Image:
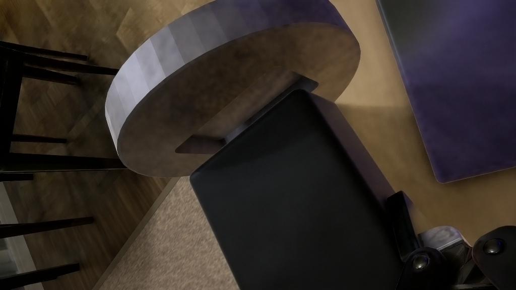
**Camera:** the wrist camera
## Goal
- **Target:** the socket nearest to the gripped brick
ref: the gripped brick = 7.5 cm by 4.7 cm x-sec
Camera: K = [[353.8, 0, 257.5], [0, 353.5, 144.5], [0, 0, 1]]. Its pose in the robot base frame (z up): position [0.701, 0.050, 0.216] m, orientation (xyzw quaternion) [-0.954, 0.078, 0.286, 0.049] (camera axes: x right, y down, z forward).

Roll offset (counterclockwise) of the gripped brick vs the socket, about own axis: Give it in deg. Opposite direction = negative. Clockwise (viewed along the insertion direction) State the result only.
-3

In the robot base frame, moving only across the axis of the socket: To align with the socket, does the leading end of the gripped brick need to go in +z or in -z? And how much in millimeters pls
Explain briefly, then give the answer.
Move right ≈ -1.9 mm, along [0.82, 0.32, -0.47]
Move away from the camera ≈ 7.7 mm, along [-0.43, -0.17, -0.88]
z: -1.9 × -0.47 + 7.7 × -0.88 = -5.9 mm
Answer: 5.9 mm -z

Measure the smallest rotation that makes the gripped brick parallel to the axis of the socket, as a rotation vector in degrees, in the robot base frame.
[-2, -1, -2]

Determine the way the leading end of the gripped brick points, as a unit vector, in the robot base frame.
[-0.40, 0.91, 0.04]

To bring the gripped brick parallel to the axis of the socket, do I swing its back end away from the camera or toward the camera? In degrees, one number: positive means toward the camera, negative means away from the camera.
1

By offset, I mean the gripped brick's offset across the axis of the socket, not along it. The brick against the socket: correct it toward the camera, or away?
away

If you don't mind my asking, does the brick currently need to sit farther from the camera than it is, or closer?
farther

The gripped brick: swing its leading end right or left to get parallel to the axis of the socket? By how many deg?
3 degrees right

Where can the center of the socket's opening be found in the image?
[247, 118]

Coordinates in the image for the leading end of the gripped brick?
[260, 136]

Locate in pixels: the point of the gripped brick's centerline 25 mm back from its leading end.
[284, 178]

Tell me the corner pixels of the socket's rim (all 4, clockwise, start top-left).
[170, 153], [276, 63], [321, 84], [227, 154]

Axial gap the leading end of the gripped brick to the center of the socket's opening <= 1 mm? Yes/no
No

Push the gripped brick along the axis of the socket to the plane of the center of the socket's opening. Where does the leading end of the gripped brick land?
[247, 111]

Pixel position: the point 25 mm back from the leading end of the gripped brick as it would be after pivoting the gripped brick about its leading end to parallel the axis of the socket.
[281, 179]
